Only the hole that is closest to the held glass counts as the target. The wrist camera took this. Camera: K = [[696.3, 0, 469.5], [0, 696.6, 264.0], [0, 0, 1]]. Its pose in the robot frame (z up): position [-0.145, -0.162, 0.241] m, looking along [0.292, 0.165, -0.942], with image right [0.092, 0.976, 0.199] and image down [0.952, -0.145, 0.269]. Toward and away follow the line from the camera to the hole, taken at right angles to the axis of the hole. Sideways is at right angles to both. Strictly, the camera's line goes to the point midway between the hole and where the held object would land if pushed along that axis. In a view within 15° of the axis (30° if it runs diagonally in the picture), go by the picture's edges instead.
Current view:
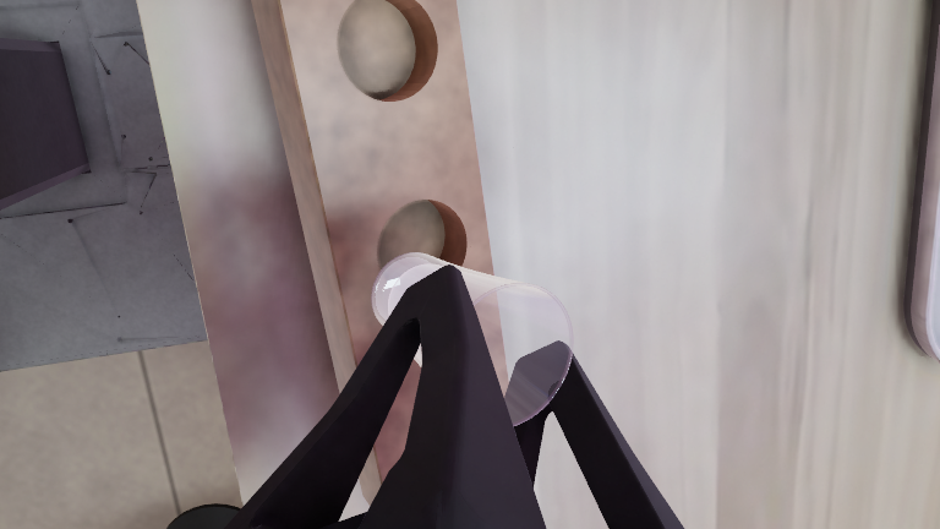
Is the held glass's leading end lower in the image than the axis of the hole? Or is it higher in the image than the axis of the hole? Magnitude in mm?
lower, 12.9 mm
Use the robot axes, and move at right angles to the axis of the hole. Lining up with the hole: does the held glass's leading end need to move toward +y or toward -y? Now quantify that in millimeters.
+y, 7.5 mm
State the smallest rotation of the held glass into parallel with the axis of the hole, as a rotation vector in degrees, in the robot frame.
[0, -1, 0]
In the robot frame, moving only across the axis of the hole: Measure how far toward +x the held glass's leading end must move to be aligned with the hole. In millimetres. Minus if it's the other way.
-10.2
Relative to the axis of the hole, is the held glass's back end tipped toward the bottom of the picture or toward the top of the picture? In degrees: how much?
down, 1°
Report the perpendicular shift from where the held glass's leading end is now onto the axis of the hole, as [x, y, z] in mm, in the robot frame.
[-10.2, 7.5, -2.3]
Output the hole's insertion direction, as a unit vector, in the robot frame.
[0.00, -0.29, -0.96]
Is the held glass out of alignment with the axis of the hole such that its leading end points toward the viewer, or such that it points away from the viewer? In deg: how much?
toward, 1°
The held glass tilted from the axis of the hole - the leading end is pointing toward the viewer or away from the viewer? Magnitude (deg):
toward, 1°
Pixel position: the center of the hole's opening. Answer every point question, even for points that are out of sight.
(423,248)
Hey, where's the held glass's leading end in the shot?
(409,292)
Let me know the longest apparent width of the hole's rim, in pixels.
98 px
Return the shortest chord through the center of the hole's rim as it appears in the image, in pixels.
87 px
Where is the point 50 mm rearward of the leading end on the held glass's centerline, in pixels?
(500,352)
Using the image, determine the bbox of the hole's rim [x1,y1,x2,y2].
[377, 199, 466, 296]
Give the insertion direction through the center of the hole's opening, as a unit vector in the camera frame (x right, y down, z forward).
[-0.47, -0.22, 0.85]
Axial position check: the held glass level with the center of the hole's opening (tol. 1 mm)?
no
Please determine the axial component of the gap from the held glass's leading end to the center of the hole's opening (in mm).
4.7 mm
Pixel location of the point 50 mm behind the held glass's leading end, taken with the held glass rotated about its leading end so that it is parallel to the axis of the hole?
(500,349)
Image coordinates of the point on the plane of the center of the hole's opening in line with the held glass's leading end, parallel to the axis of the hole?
(402,288)
